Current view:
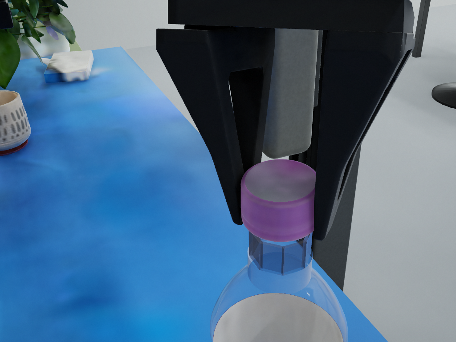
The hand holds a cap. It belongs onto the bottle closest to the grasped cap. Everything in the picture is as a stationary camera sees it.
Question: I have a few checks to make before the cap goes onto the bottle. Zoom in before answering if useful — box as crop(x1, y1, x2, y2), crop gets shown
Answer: crop(220, 170, 350, 300)
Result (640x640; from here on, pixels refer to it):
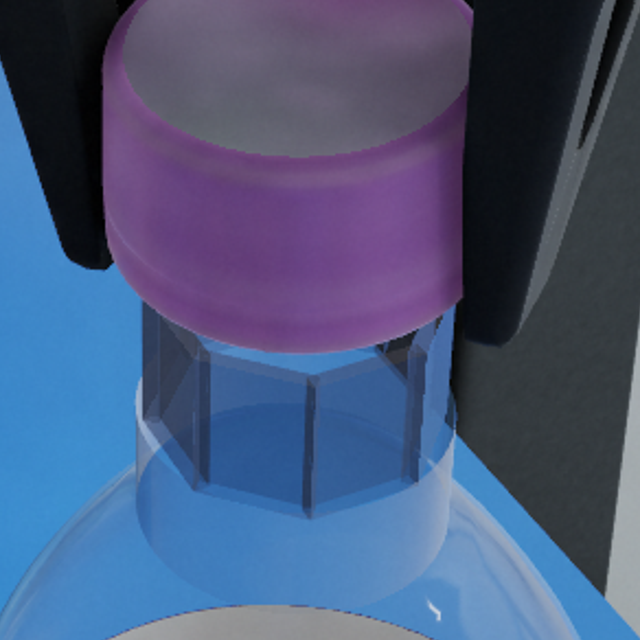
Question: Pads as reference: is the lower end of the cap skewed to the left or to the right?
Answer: left
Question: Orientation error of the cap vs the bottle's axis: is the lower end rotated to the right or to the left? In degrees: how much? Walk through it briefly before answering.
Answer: Lower end at (298, 222)
10 mm back along its center line: (298, 121)
If it were straight, that would be at (302, 114)
The difference has a component of 4.2 px to the left
At about 13.27 px/mm, that's 4.2 / 13.27 = 0.3 mm
Its top leans asin(0.3 / 10) = 2° that way, so its lower end points to the right
Answer: right, 2°
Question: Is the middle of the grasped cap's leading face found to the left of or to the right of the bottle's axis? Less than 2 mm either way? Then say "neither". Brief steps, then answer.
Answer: Lower end at (298, 222), bottle at (299, 287)
Gap along the axis ≈ 6.0 mm
Pushed straight on, it lands at (296, 284)
Its miss has a component of 2.6 px to the left
Scale that way ≈ 12.69 px/mm
Offset = 2.6 / 12.69 = 0.2 mm
Answer: neither
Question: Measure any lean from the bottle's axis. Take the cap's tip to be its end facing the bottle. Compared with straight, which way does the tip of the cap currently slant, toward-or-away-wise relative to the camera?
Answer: Away from the camera
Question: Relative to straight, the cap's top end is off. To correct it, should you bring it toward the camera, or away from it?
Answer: away
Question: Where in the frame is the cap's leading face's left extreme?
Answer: (106, 218)
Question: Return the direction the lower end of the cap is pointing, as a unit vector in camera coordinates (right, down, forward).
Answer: [0.07, 0.82, 0.57]
